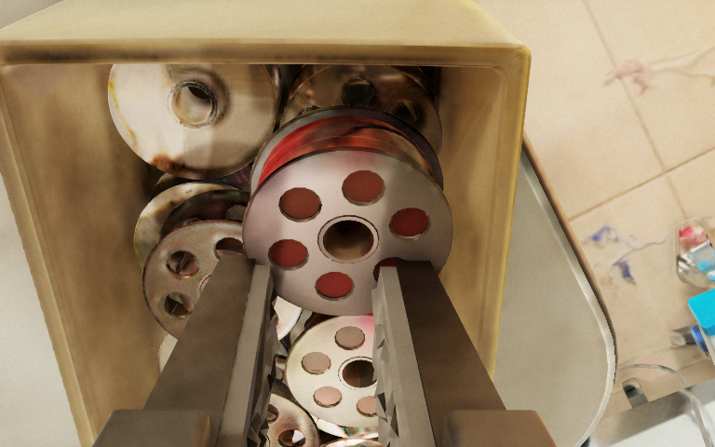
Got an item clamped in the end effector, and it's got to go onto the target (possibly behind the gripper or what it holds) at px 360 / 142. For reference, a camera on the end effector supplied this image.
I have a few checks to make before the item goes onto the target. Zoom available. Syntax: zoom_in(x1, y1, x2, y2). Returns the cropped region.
zoom_in(100, 10, 480, 390)
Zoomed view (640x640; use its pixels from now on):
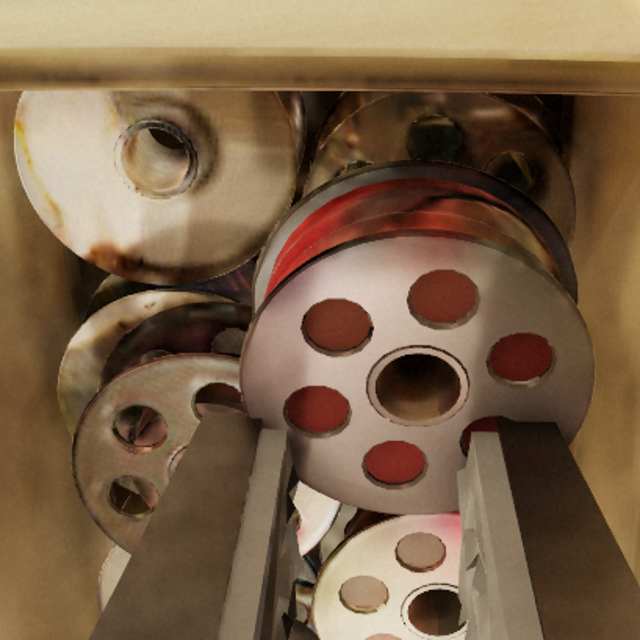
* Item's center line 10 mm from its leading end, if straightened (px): (413, 366)
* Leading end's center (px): (415, 303)
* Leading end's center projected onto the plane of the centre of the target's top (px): (417, 215)

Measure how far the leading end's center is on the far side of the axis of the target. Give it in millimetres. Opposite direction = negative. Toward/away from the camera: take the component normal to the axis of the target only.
-0.7
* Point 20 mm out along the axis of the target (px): (440, 325)

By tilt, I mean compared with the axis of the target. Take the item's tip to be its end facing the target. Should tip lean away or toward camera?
away

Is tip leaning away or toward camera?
toward

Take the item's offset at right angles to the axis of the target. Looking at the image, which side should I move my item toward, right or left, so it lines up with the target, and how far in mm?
Right, 2.0 mm
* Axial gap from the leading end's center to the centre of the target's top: 17.6 mm
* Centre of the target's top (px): (438, 222)

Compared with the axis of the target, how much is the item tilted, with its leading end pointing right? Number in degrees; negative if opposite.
-2
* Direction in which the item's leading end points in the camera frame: [-0.03, -0.60, 0.80]
